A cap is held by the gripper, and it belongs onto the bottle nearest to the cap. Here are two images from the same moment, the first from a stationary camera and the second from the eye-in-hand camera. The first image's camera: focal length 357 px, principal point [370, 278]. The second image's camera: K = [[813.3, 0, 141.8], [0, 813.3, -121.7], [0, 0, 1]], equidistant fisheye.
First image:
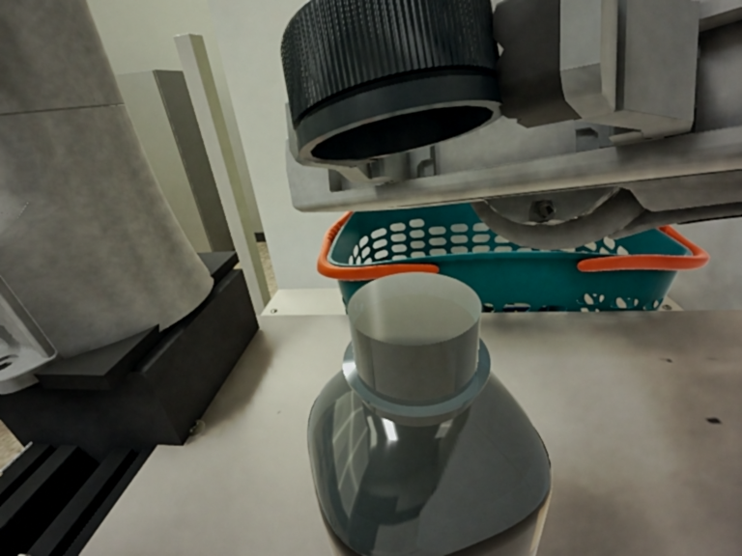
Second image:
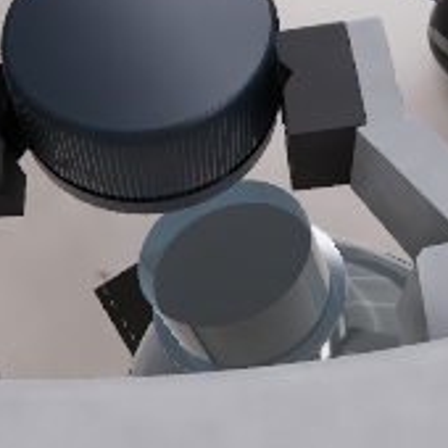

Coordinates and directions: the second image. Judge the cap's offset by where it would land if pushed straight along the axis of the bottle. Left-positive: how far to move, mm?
1 mm
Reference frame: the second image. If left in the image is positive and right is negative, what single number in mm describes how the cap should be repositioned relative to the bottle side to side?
+1 mm
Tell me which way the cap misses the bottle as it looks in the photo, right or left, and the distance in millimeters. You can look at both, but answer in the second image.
Right, 1 millimeter
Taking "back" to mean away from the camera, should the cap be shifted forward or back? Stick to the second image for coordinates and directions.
forward
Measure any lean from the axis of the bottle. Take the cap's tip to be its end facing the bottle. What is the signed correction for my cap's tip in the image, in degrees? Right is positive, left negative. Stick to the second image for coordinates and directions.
11°
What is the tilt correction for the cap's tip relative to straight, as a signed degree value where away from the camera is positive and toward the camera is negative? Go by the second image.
-15°
